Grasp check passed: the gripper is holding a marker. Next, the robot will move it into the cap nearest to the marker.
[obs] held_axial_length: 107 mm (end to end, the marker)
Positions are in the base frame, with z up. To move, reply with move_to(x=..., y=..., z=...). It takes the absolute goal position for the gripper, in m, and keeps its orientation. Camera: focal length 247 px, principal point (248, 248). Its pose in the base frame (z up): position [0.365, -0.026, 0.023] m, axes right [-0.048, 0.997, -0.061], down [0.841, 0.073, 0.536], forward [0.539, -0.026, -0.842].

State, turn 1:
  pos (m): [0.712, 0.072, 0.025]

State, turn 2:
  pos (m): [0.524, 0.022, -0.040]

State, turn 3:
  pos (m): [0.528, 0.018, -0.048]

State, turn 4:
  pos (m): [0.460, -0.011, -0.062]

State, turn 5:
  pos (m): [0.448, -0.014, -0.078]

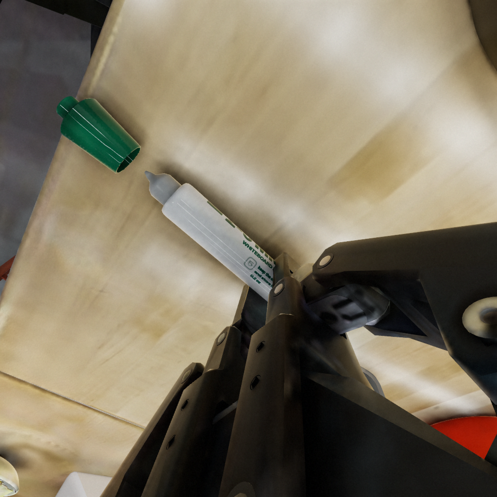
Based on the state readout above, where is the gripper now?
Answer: [0.448, -0.014, -0.078]
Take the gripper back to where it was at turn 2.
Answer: move_to(x=0.524, y=0.022, z=-0.040)
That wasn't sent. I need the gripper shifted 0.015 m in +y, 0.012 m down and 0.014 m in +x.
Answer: move_to(x=0.462, y=0.001, z=-0.090)
